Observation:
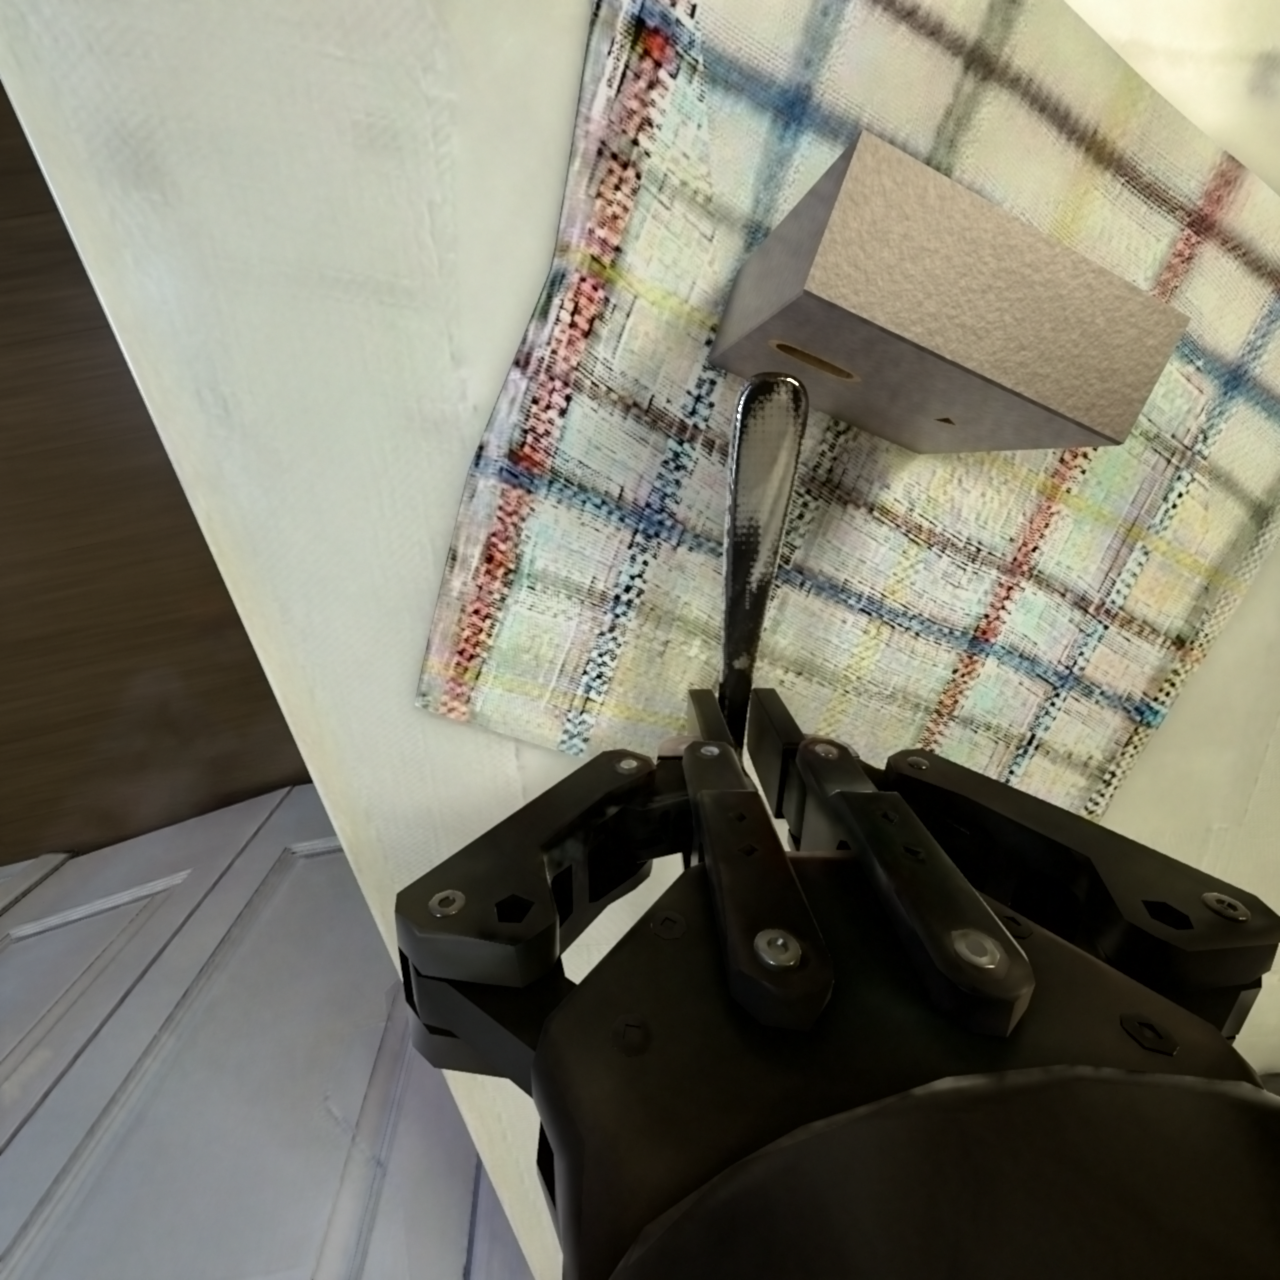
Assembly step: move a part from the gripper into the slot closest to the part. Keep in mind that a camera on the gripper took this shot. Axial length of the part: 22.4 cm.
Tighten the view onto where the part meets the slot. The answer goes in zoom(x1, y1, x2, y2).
zoom(540, 250, 910, 620)
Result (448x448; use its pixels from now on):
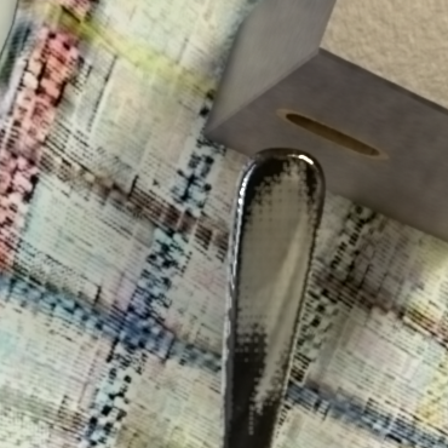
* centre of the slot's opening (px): (332, 135)
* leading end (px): (286, 147)
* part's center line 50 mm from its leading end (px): (254, 390)
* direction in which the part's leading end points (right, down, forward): [0.06, -0.93, -0.37]
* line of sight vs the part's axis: 85°
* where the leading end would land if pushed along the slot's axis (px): (294, 126)
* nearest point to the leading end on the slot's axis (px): (324, 156)

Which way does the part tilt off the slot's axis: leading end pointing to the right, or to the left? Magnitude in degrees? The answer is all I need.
left, 14°

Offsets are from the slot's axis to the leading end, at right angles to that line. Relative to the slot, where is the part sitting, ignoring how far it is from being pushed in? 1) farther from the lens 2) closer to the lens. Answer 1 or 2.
1

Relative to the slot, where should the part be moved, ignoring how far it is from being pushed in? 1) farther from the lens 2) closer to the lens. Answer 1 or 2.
2

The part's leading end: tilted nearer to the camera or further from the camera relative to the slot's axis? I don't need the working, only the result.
nearer

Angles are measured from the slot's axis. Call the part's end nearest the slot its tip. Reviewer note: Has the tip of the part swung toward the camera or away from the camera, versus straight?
The tip has swung 10° toward the camera.
